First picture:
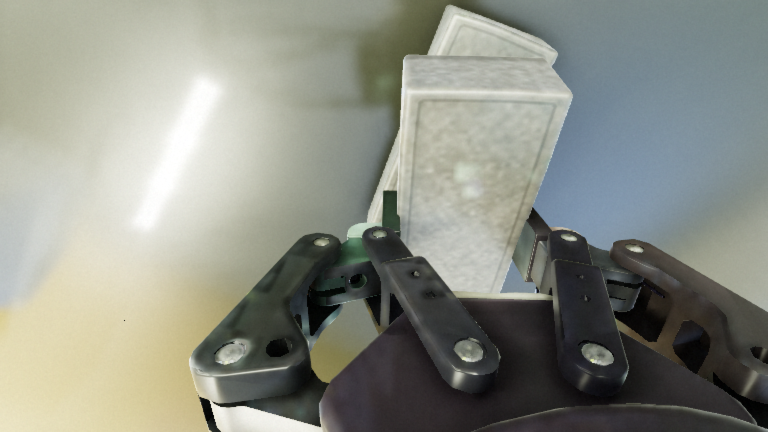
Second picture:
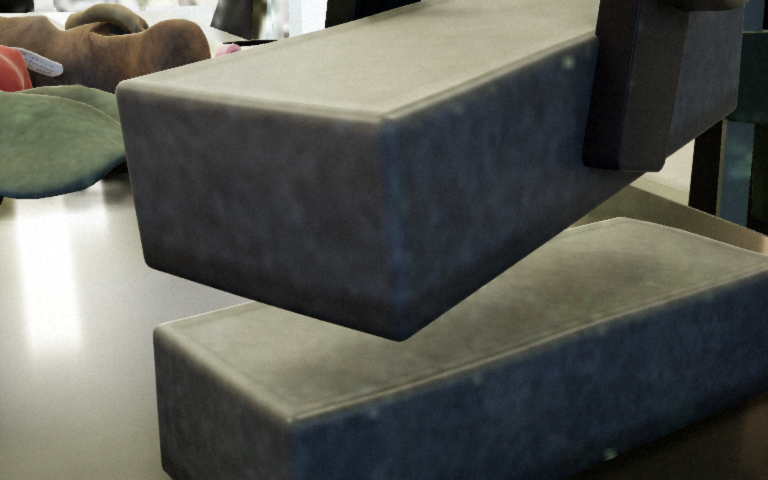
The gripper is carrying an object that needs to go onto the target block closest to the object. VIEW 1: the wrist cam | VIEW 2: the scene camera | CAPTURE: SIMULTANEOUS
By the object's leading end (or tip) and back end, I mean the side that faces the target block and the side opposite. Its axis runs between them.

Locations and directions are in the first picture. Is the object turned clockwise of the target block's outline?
No.

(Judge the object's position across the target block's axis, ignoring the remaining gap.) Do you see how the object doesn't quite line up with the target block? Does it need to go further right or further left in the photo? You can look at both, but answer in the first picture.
It needs to go further right.

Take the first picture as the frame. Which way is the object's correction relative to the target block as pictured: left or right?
Right

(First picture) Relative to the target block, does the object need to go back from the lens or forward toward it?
Forward toward the lens, 4.2 mm.

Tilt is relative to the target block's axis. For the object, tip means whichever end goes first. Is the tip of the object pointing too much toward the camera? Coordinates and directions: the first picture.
Yes
